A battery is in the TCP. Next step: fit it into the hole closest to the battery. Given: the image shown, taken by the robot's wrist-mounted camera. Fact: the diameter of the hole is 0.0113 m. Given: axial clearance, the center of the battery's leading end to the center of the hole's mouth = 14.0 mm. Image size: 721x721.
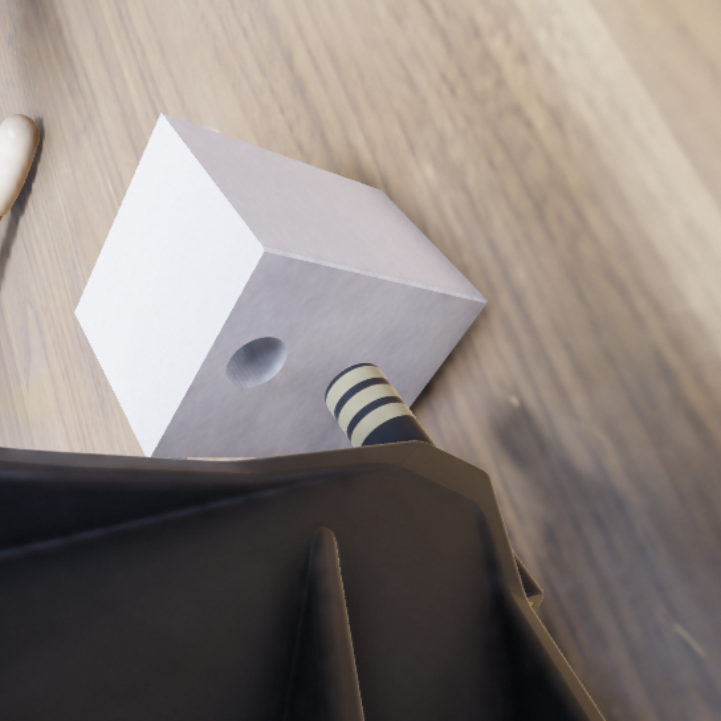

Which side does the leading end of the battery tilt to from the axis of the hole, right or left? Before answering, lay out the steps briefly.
Leading end at (349, 381)
10 mm back along its center line: (380, 425)
If it were straight, that would be at (381, 425)
The difference has a component of 1.8 px left
At about 6.59 px/mm, that's 1.8 / 6.59 = 0.3 mm
Its back end leans asin(0.3 / 10) = 2° that way, so its leading end points right
Answer: Right
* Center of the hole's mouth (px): (256, 363)
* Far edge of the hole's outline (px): (269, 379)
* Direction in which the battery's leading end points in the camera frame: [-0.47, -0.70, 0.54]
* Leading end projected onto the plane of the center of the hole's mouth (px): (307, 325)
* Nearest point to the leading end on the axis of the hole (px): (295, 420)
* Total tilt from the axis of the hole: 2°
